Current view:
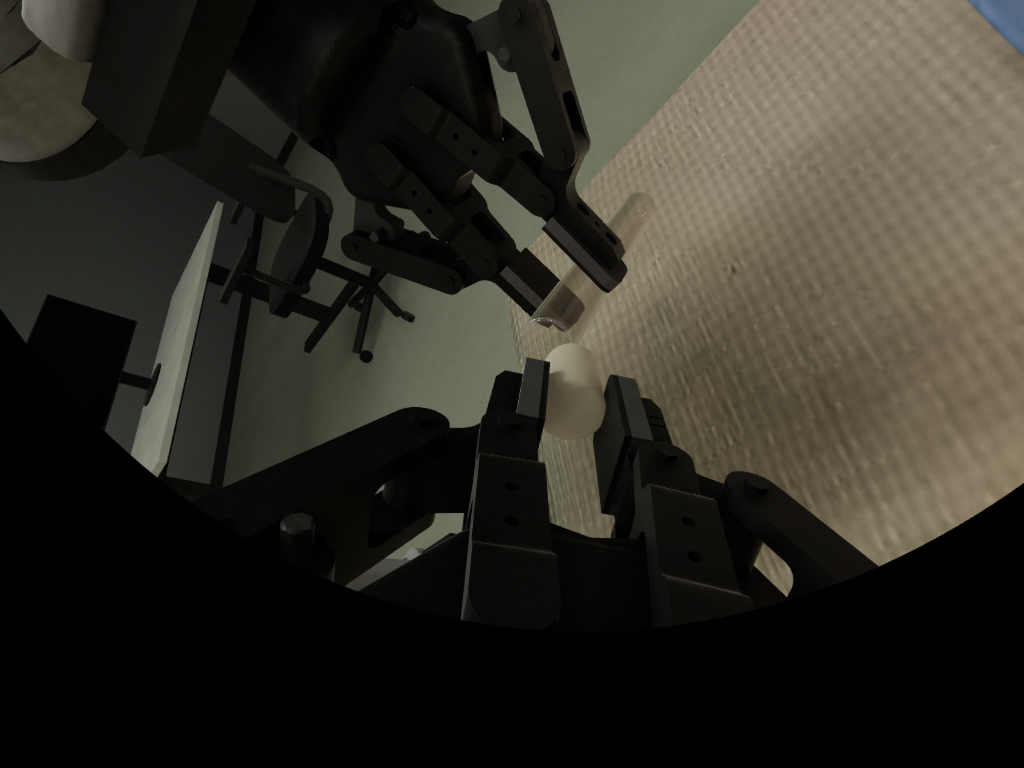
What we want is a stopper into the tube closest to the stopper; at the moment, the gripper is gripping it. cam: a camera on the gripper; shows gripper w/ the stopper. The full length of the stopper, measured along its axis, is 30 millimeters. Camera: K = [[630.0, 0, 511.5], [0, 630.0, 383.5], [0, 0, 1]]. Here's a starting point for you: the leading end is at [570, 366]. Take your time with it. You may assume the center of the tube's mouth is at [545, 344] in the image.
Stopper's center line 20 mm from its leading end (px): [570, 395]

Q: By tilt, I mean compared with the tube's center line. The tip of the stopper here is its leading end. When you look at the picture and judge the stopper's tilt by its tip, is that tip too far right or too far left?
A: The tip is too far left.

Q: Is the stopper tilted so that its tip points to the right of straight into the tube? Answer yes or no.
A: no

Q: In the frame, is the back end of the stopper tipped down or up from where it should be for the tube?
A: up

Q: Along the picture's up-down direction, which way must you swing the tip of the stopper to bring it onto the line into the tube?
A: Upward
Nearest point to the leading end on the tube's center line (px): [528, 369]

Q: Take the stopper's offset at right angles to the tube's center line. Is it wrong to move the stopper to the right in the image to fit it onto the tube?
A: Yes

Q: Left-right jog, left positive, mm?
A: 13.9 mm
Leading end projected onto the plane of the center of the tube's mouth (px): [584, 341]

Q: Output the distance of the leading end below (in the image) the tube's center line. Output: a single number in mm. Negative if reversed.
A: -3.8
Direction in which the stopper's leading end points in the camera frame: [0.08, -0.44, 0.89]
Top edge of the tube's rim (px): [546, 321]
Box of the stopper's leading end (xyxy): [544, 342, 596, 389]
